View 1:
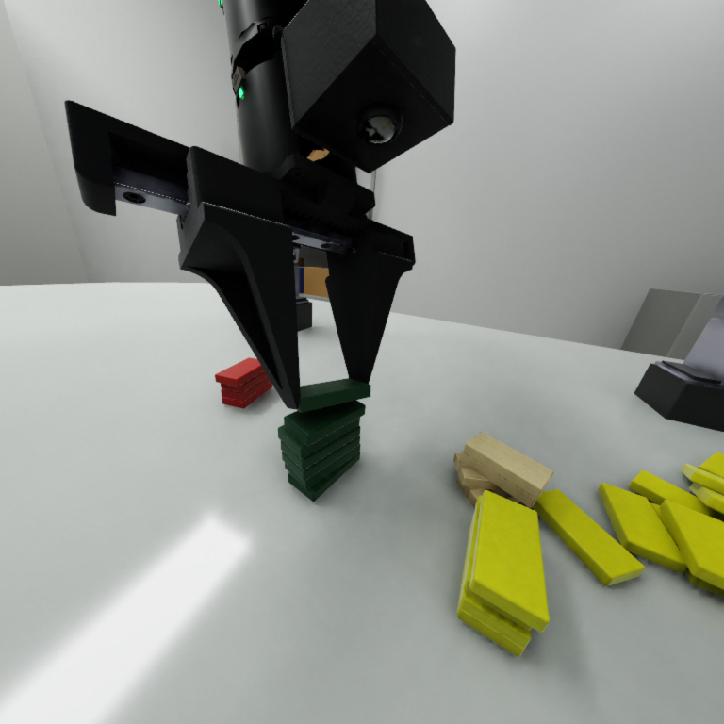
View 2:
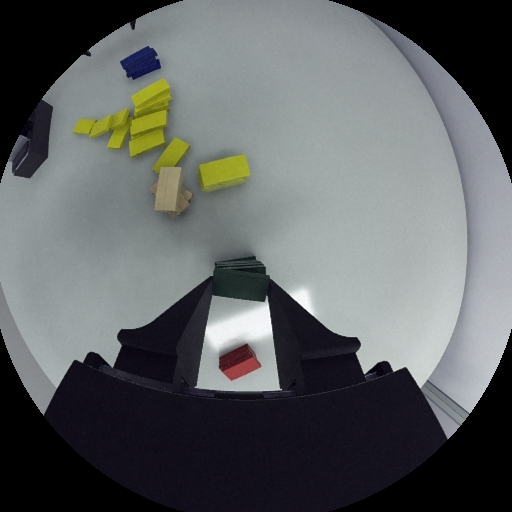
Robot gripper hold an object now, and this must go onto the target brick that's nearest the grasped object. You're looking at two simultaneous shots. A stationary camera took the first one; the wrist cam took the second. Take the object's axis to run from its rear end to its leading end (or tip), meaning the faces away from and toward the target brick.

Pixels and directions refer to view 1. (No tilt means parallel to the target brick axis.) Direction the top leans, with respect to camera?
Away from the camera.
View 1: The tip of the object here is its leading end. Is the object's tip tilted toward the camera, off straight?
Yes.
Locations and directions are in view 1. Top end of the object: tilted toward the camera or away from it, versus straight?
Away
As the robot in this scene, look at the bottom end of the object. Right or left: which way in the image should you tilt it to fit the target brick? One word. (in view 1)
left
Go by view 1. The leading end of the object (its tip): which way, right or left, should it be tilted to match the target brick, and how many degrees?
Left, 3°
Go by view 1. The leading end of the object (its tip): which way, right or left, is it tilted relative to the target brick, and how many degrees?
Right, 3°
